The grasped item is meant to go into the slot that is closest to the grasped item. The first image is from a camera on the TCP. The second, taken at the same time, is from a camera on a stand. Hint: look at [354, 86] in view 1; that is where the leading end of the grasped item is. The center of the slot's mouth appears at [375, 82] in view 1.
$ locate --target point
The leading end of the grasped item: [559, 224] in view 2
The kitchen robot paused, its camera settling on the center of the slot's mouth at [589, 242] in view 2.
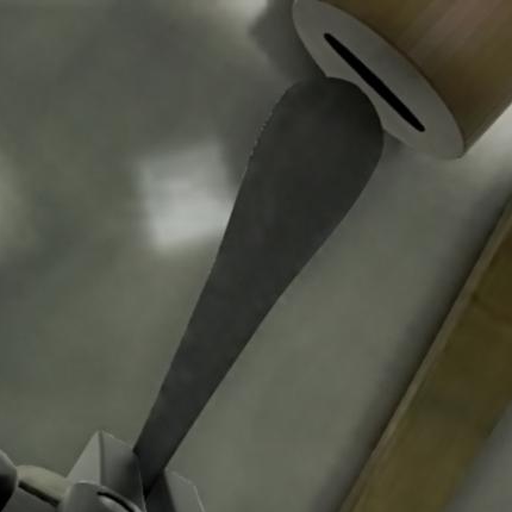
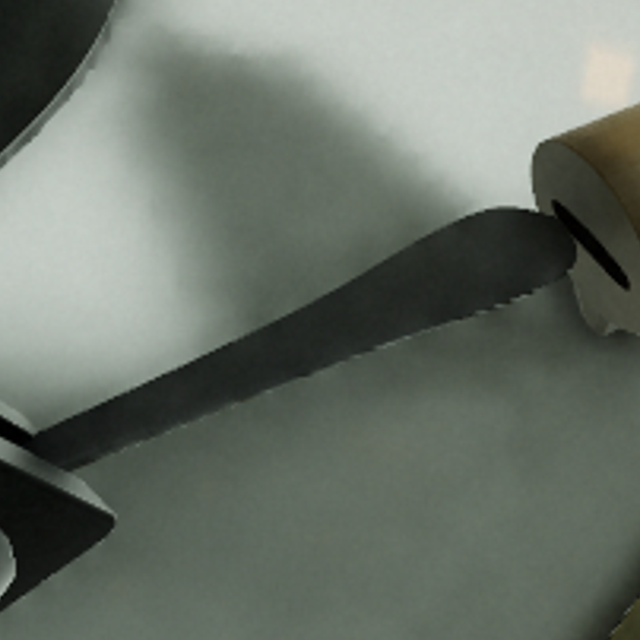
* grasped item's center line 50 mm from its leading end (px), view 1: [228, 312]
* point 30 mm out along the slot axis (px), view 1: [271, 195]
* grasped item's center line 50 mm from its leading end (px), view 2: [314, 340]
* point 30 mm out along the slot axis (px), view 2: [456, 310]
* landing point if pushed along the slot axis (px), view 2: [580, 214]
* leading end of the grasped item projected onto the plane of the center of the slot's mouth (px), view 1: [372, 66]
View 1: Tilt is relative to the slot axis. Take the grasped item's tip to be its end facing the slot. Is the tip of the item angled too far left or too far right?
Too far left
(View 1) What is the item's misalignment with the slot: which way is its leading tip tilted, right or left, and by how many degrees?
Left, 13 degrees
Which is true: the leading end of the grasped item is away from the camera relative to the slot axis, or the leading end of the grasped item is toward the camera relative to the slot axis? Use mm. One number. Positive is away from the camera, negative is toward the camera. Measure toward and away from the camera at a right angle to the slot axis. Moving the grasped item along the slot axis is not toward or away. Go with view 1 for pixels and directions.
-6.3
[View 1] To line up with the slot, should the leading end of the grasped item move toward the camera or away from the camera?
away
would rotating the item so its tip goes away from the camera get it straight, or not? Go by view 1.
no
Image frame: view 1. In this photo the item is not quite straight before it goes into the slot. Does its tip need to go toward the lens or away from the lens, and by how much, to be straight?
Toward the lens, 14°
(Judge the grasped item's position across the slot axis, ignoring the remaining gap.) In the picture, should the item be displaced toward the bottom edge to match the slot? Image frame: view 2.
Yes
